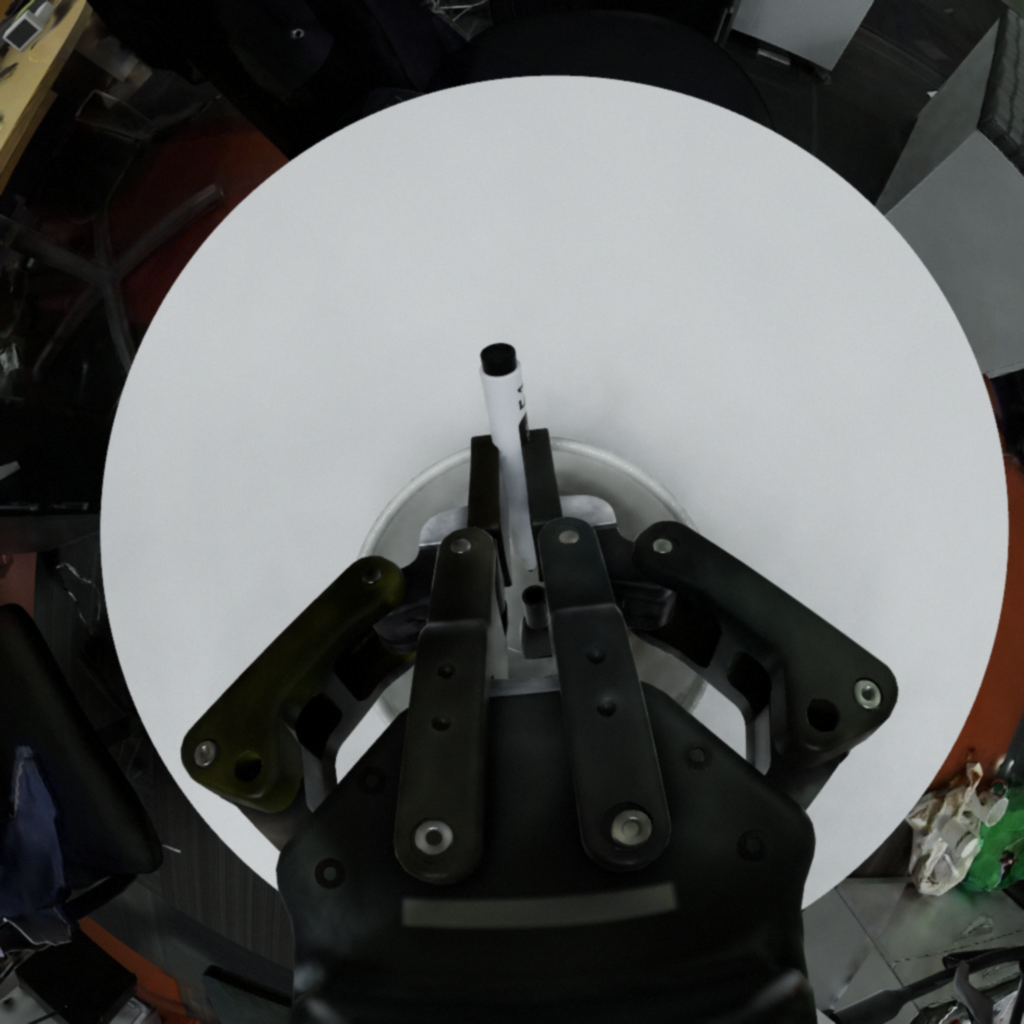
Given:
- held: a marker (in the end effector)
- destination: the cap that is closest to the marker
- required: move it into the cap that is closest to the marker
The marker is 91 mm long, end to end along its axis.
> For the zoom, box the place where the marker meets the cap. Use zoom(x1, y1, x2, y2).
zoom(480, 500, 620, 640)
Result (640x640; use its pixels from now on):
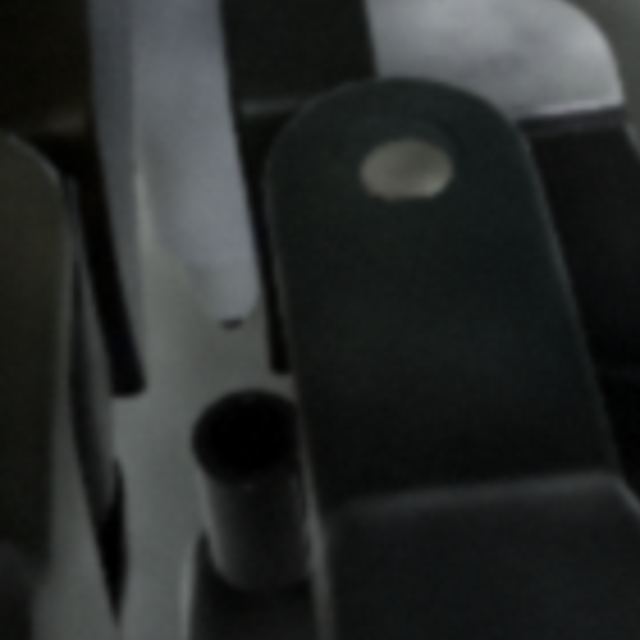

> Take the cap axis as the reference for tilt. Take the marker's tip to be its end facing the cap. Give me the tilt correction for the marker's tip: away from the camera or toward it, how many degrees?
Toward the camera, 4°

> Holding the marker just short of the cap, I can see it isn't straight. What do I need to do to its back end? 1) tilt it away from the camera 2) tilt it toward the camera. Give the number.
1

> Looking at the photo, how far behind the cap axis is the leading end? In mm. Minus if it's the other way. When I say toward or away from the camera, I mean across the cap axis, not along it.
-1.7

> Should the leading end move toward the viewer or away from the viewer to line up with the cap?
away

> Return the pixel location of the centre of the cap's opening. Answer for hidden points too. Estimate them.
(250, 436)

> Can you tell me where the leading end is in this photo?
(233, 327)

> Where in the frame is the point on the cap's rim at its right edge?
(293, 429)

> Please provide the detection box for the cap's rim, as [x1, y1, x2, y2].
[206, 400, 293, 473]

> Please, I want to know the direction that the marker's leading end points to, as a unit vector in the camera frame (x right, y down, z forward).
[0.11, 0.64, 0.76]

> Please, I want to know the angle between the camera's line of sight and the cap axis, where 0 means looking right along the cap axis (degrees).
34

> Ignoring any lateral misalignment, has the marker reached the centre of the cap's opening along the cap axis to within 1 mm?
no

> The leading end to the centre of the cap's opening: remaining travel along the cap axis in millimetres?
18.0 mm

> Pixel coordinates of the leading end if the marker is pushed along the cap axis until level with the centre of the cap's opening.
(252, 453)

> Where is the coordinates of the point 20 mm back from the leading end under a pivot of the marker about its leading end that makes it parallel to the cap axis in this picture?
(207, 163)

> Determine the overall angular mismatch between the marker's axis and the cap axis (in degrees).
4
